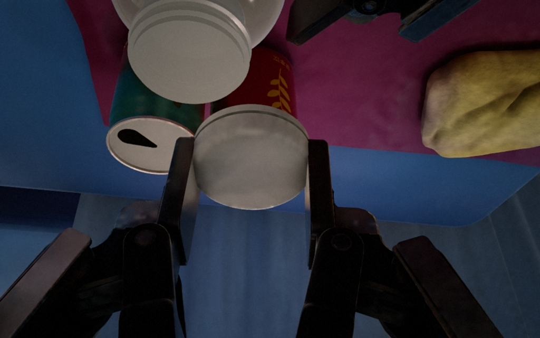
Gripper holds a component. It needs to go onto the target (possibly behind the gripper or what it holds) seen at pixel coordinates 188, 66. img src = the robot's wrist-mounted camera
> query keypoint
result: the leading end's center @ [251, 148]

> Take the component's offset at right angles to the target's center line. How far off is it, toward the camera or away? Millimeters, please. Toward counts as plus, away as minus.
-20.2 mm
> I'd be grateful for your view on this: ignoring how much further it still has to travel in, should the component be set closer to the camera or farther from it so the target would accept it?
closer
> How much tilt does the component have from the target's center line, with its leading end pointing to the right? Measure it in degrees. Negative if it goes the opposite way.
1
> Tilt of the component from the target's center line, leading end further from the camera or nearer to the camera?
further
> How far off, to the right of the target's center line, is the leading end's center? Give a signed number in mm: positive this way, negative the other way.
21.6
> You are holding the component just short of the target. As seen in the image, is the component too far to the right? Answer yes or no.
Yes
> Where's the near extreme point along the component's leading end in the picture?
[257, 104]
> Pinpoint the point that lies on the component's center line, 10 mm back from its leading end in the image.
[251, 170]
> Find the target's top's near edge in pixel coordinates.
[187, 19]
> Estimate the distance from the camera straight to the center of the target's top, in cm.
15.7 cm
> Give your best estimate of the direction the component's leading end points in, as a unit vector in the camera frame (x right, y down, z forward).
[-0.02, -0.74, 0.67]
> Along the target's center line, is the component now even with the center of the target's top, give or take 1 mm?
no
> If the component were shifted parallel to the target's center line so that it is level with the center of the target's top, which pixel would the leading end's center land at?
[251, 112]
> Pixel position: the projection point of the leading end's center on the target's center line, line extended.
[185, 104]
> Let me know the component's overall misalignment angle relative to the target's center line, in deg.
7°
